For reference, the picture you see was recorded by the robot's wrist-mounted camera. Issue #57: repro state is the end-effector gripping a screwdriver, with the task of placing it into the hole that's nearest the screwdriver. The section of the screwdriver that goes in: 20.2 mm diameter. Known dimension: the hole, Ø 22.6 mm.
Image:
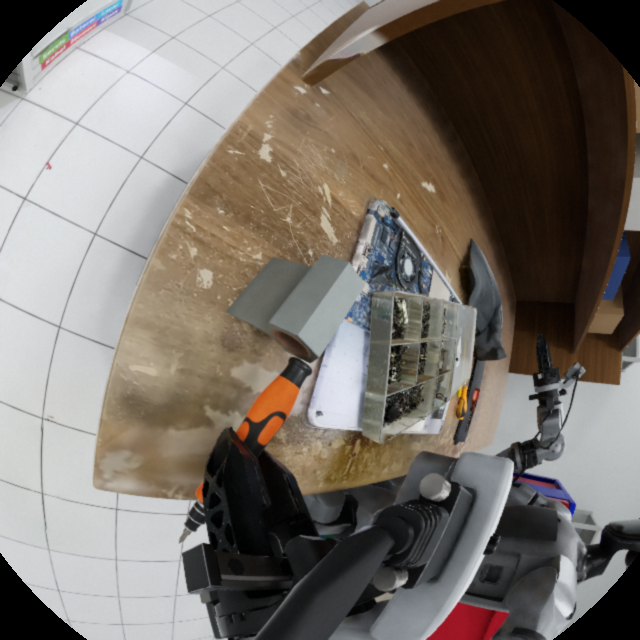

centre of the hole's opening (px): x=290, y=344
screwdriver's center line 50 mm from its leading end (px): x=253, y=435
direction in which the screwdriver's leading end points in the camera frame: [0.52, -0.75, 0.40]
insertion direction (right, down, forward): [0.51, -0.75, 0.42]
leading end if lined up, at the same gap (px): x=288, y=347
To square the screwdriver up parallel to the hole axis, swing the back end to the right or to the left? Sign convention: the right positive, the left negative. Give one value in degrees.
0
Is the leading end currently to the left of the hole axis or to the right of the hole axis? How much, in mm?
right, 11.3 mm
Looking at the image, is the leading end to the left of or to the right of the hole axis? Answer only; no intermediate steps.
right
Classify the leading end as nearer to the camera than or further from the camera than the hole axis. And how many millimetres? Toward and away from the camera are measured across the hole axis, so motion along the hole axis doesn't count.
further, 10.2 mm
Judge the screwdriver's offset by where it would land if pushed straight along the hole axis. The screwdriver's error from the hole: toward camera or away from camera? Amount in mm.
Away from camera, 10.2 mm.
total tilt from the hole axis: 1 deg
